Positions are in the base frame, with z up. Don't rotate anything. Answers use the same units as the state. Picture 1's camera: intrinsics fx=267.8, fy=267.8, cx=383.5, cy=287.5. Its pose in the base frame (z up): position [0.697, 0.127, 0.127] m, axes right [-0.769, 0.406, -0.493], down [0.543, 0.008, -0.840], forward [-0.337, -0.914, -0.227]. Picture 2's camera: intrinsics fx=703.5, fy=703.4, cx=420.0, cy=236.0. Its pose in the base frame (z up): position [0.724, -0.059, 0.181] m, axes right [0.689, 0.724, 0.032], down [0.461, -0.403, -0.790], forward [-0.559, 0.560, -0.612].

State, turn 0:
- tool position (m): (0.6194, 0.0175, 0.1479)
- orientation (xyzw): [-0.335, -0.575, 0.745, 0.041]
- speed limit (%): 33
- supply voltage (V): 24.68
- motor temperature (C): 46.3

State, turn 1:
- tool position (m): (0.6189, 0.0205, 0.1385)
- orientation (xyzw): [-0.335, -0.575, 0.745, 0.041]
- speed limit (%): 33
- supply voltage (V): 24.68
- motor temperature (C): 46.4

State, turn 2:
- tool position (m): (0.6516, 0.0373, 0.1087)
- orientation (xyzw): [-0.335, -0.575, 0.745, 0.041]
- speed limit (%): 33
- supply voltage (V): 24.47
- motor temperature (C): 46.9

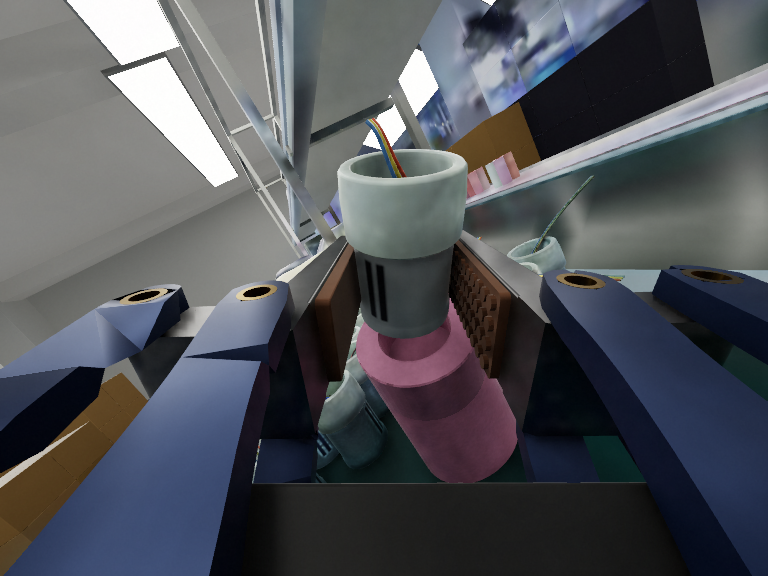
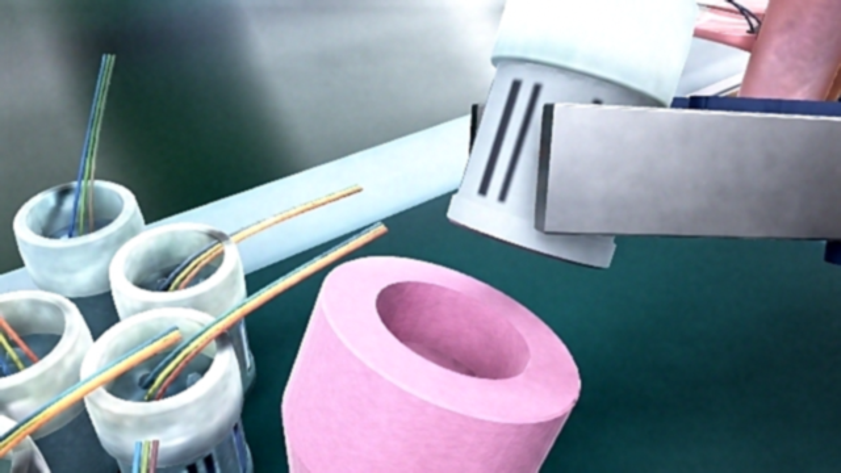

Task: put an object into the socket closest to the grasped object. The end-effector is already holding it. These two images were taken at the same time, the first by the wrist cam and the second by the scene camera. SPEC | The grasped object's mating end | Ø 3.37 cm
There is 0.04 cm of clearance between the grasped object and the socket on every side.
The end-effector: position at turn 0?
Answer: (0.6194, 0.0175, 0.1479)

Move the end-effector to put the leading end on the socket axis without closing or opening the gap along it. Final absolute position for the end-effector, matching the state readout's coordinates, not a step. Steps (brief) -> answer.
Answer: Now at (0.6516, 0.0373, 0.1087)
Move by (-0.0034, -0.0064, 0.0029)
x: 0.6516 - 0.0034 = 0.6482
y: 0.0373 - 0.0064 = 0.0309
z: 0.1087 + 0.0029 = 0.1116
Answer: (0.6482, 0.0309, 0.1116)

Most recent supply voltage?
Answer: 24.47 V
